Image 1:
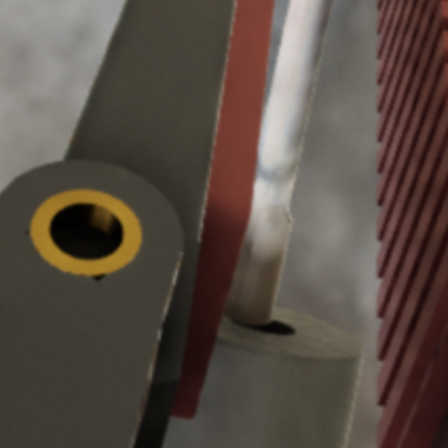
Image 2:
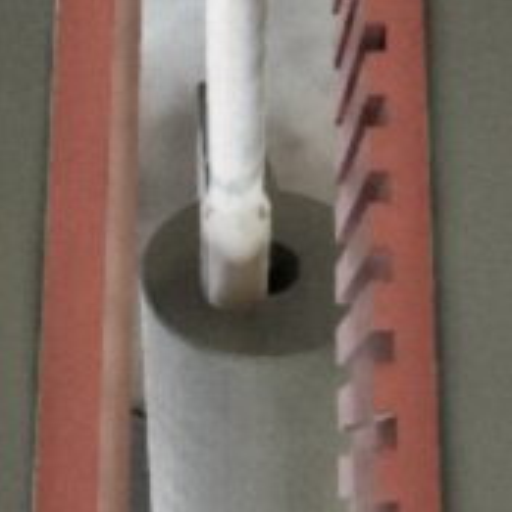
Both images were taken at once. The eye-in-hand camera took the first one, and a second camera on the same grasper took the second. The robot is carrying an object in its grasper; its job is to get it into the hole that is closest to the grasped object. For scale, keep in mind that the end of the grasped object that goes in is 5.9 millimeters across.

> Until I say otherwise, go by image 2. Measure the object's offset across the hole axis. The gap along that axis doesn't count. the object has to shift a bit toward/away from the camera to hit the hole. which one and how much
away, 4.3 mm
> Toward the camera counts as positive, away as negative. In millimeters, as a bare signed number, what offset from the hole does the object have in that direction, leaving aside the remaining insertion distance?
4.3
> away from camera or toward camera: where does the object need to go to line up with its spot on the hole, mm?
away from camera, 4.3 mm
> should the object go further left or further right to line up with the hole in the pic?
further right
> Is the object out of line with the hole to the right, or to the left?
left
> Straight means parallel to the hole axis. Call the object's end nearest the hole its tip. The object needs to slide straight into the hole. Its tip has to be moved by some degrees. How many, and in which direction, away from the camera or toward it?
7 degrees, toward the camera.
